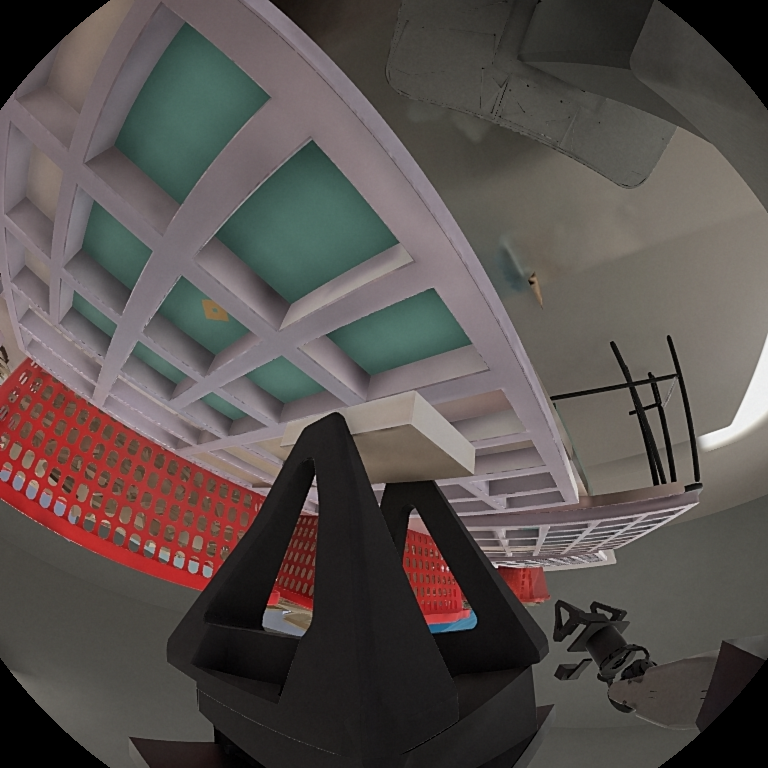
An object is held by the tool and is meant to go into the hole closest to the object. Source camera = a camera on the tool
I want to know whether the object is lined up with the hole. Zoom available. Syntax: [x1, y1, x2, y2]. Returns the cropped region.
[240, 230, 560, 550]
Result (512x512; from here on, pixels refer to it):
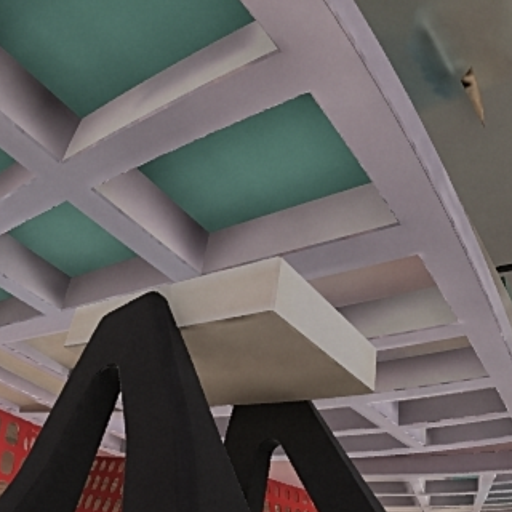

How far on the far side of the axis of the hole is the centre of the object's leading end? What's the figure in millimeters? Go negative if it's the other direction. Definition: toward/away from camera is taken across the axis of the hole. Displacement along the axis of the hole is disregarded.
8.2

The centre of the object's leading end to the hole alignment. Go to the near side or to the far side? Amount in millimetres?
near side, 8.2 mm

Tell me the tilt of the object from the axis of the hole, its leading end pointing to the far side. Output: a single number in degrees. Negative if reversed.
-1

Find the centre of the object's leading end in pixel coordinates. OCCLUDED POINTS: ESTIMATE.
[221, 328]

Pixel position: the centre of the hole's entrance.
[242, 204]

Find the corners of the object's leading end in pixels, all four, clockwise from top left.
[75, 306], [280, 253], [377, 347], [187, 371]

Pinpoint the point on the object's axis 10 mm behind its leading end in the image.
[212, 374]

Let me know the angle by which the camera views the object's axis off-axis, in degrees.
66°

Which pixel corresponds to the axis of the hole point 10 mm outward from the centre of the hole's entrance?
[236, 241]

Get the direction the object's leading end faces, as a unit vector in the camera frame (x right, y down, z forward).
[0.16, -0.82, 0.55]

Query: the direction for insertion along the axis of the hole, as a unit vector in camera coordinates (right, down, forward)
[0.14, -0.82, 0.55]

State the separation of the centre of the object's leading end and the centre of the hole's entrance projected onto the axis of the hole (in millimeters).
26.3 mm

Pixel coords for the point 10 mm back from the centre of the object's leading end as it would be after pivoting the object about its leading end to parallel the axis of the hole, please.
[213, 374]

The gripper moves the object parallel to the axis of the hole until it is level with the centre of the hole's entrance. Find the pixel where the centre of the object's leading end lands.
[239, 226]
